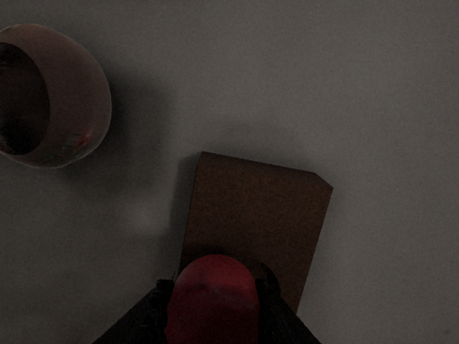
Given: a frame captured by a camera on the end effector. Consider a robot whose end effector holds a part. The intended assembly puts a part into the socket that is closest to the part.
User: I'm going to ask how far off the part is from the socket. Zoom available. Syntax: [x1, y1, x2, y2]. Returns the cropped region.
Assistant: [160, 144, 360, 344]
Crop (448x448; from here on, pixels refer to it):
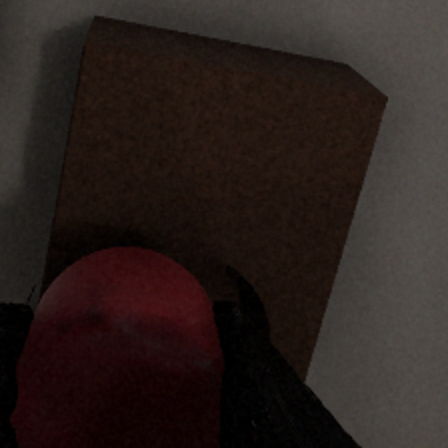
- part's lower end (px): (122, 355)
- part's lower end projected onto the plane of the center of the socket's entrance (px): (124, 313)
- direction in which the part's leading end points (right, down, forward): [0.00, -0.23, 0.97]
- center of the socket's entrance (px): (178, 352)
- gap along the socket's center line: 10.0 mm
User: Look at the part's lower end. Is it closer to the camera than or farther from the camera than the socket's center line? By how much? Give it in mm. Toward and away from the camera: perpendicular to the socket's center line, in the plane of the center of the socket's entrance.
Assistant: 7.5 mm closer
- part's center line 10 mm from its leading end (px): (118, 406)
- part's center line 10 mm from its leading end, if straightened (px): (119, 407)
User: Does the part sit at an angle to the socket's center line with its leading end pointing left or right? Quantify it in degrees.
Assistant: 1 deg right
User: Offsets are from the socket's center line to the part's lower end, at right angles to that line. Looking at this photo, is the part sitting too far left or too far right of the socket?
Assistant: It's sitting too far left.
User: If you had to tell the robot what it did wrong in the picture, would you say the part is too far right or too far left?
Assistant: I'd say it's too far left.
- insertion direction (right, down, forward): [-0.01, -0.24, 0.97]
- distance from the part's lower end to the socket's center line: 11.3 mm
